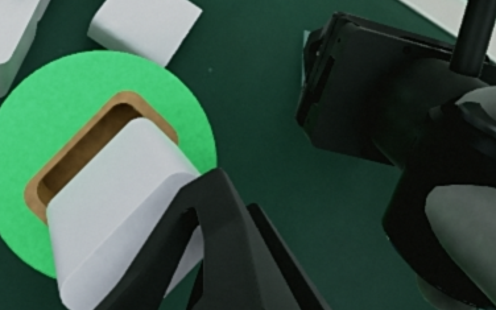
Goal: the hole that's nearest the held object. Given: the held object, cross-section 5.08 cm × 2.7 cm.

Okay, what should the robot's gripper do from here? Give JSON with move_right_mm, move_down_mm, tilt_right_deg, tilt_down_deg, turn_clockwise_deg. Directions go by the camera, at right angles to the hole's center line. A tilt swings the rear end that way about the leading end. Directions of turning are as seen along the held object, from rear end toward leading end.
{"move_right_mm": -3.4, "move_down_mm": -0.9, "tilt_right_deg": -7, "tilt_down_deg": -12, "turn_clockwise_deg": 0}
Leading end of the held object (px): (115, 184)
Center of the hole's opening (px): (102, 167)
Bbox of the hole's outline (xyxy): [29, 95, 173, 241]
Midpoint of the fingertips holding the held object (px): (220, 197)
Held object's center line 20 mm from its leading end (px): (126, 208)
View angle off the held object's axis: 26°
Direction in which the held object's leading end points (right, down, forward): [-0.27, -0.18, 0.94]
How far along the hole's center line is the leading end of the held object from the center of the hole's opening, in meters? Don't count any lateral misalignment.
Can't tell exactly from nearly end-on: probably 0.022 to 0.048 m. A look from the side would help.
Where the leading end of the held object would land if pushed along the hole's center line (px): (111, 169)
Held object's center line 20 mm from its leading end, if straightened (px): (119, 196)
